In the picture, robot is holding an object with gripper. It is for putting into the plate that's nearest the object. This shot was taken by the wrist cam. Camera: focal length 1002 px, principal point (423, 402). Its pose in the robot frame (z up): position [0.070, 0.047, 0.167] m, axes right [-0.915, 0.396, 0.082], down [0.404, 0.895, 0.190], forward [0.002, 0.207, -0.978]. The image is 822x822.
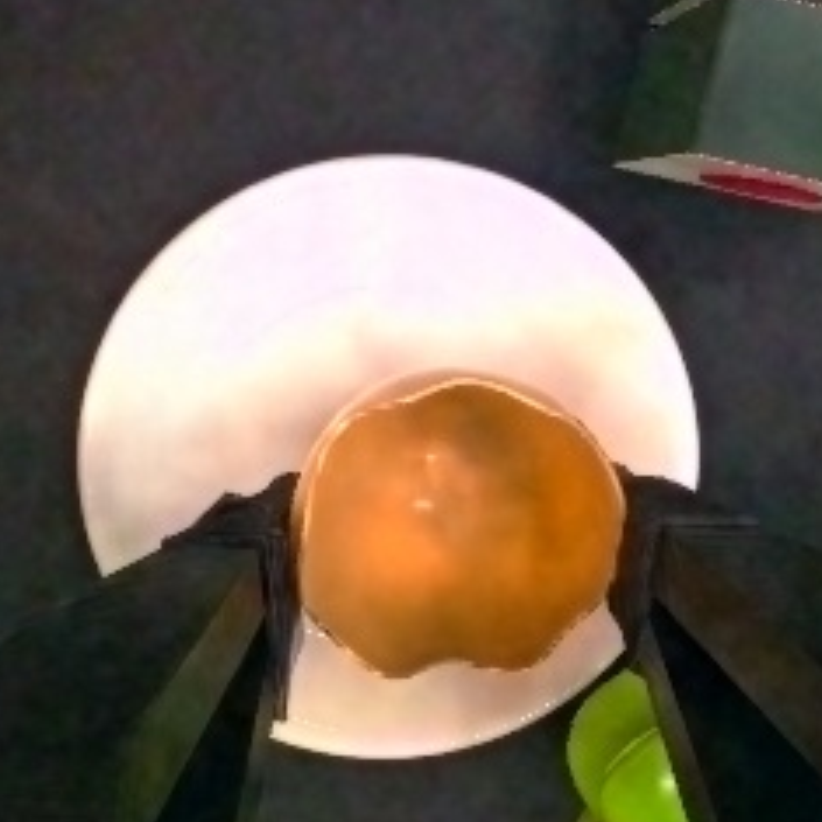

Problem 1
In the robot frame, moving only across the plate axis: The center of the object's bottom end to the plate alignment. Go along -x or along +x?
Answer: +x
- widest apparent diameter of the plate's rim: 555 px
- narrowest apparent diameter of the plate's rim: 537 px
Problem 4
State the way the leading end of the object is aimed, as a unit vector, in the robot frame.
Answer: [-0.01, -0.20, -0.98]
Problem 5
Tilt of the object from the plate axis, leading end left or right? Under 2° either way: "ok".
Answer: left
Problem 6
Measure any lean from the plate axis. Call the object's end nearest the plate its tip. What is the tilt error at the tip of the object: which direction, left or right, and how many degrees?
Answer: Left, 4°
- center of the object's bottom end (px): (425, 449)
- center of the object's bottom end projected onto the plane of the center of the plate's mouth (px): (422, 441)
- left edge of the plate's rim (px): (105, 480)
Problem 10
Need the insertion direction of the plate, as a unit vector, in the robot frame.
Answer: [0.00, 0.00, -1.00]
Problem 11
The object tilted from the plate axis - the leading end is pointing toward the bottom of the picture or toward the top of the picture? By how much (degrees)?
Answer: 11° up
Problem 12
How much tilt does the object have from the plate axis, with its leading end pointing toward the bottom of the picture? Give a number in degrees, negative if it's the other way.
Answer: -11
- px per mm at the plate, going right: 6.2
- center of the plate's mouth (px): (391, 474)
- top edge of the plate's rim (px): (389, 188)
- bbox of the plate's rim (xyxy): [107, 193, 661, 730]
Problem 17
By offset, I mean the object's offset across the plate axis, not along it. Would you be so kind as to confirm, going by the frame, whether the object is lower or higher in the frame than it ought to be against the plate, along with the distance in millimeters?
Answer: Higher, 5.4 mm
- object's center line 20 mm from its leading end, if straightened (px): (438, 485)
